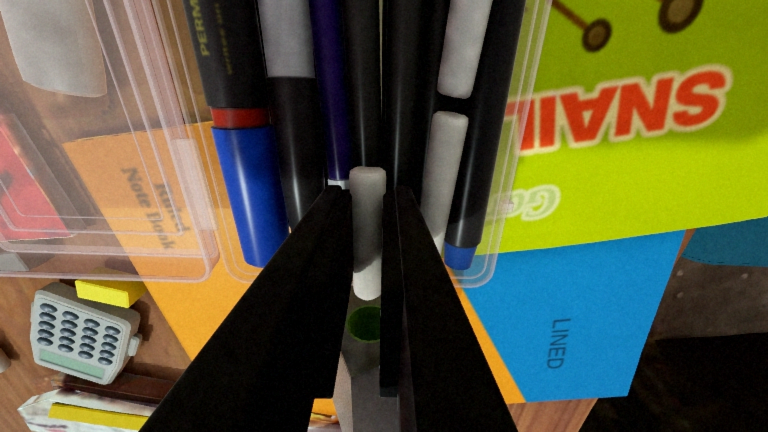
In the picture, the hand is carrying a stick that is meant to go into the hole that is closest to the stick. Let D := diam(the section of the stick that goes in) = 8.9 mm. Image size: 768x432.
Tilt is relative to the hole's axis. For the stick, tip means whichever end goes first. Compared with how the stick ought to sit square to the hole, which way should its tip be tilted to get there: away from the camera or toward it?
Away from the camera
